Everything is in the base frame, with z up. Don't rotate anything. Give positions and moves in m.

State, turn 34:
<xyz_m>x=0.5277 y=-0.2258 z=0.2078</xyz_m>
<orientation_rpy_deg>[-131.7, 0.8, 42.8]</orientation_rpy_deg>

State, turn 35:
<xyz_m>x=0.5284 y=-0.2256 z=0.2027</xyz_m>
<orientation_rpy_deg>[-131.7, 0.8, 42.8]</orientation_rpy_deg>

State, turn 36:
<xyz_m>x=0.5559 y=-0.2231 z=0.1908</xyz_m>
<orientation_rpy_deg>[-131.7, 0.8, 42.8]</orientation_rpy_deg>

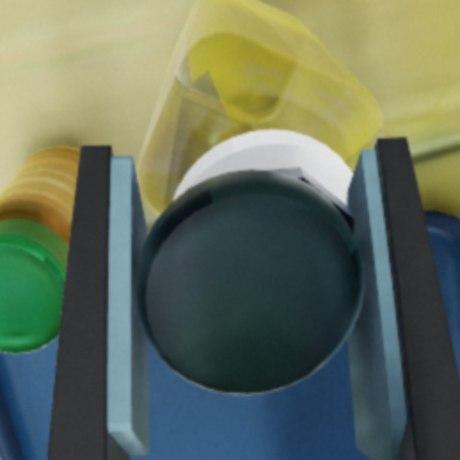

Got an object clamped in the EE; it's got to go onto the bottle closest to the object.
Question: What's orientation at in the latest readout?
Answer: [-131.7, 0.8, 42.8]
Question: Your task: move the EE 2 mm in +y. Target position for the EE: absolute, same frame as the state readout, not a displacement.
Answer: x=0.5559 y=-0.2211 z=0.1908
